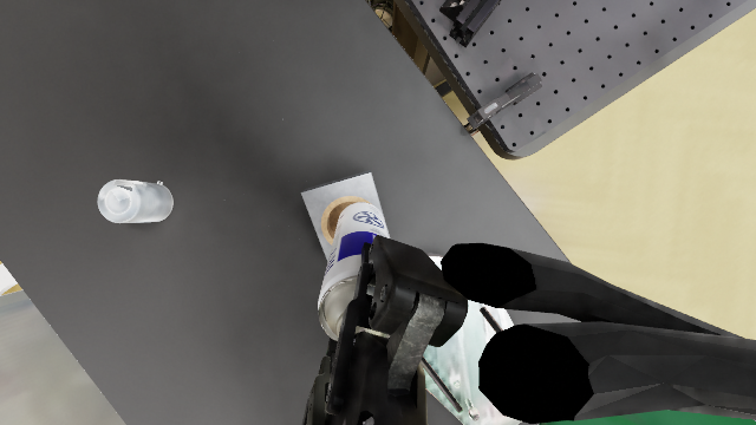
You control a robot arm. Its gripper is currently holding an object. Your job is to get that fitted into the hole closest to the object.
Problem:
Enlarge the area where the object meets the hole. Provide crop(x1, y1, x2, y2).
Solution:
crop(290, 150, 420, 280)
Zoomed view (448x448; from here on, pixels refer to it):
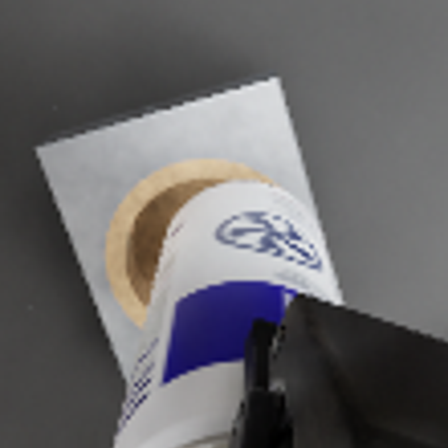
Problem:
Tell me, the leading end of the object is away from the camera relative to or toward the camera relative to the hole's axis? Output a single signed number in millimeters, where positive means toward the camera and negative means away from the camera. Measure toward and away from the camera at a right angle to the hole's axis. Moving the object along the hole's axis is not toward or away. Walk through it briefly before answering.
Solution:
Leading end at (244, 252), hole at (209, 259)
Gap along the axis ≈ 3.5 mm
Pushed straight in, it lands at (244, 249)
Its miss has a component of 11.8 px toward the camera
Scale that way ≈ 2.44 px/mm
Offset = 11.8 / 2.44 = 4.8 mm
=> 4.8
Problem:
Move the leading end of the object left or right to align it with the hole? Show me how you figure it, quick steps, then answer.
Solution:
Leading end at (244, 252), hole at (209, 259)
Gap along the axis ≈ 3.5 mm
Pushed straight in, it lands at (244, 249)
Its miss has a component of 34.2 px right
Scale that way ≈ 2.61 px/mm
Offset = 34.2 / 2.61 = 13.1 mm
=> Left
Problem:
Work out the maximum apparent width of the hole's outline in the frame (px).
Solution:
168 px
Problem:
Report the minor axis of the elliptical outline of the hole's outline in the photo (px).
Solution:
156 px
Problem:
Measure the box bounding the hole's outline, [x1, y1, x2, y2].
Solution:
[125, 178, 292, 335]
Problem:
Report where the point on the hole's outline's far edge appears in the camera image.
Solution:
(204, 335)
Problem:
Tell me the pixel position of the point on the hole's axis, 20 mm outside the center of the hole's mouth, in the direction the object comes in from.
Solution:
(206, 278)
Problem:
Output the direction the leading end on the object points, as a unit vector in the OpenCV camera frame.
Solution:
[-0.07, -0.32, 0.95]
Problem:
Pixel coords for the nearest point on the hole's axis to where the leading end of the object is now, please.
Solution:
(208, 262)
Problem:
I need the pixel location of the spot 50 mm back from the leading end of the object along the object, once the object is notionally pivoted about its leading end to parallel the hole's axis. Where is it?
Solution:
(243, 305)
